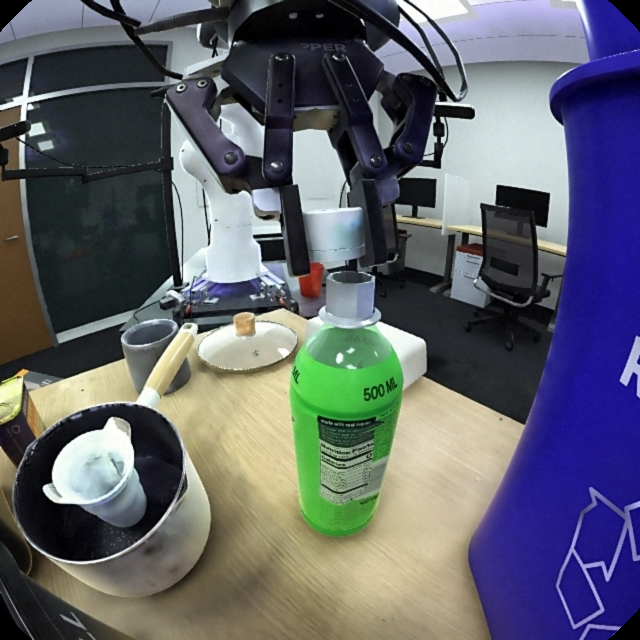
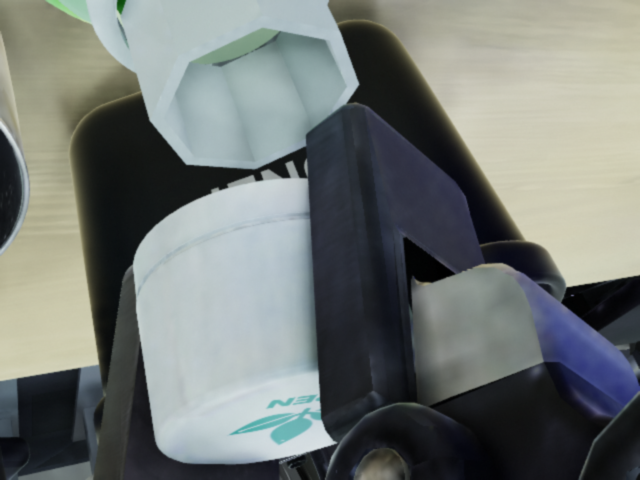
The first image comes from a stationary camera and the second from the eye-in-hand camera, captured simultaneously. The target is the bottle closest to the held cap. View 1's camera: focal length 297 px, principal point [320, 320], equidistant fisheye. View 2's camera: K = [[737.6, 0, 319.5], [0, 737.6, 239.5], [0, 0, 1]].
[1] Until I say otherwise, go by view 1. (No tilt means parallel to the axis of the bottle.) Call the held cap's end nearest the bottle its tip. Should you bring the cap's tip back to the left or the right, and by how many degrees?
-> The left, 5°
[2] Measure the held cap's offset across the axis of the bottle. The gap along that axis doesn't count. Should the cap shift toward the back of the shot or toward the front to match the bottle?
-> Toward the back
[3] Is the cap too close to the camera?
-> Yes.
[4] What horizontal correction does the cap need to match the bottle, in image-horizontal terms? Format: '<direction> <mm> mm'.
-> right 8.9 mm
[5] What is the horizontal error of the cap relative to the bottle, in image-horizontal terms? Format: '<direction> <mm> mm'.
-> left 8.9 mm
